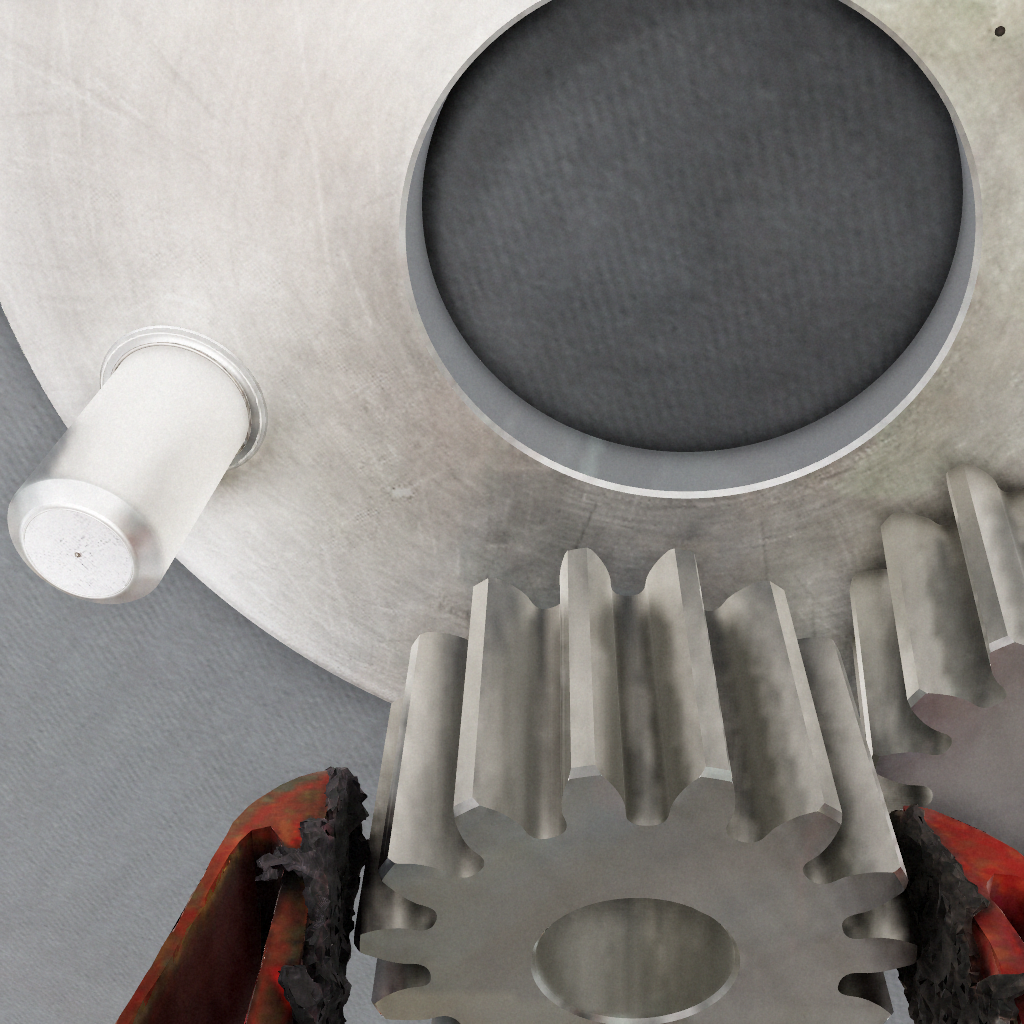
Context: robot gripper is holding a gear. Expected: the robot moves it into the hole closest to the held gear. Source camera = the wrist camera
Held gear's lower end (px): (619, 727)
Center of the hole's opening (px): (678, 267)
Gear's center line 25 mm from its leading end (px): (634, 963)
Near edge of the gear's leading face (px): (635, 542)
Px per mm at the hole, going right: 11.1
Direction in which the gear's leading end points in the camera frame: [0.03, -0.56, 0.83]
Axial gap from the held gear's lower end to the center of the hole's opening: 23.5 mm
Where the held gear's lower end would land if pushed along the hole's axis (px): (636, 567)
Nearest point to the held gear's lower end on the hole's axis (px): (666, 404)
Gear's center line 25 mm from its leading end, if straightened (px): (593, 970)

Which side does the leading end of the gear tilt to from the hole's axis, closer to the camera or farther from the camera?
Farther

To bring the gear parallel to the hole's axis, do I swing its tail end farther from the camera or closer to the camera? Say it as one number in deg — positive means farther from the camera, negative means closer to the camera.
3.1

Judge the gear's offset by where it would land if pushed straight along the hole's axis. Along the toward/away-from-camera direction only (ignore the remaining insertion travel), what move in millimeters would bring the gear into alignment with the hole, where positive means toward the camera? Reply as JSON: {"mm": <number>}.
{"mm": 35.5}

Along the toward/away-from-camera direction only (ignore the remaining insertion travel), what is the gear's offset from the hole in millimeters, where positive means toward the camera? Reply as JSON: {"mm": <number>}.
{"mm": -35.5}

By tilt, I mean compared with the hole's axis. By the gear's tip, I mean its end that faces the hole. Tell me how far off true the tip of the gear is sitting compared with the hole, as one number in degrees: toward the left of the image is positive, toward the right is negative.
7.0°
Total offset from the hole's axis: 35.5 mm
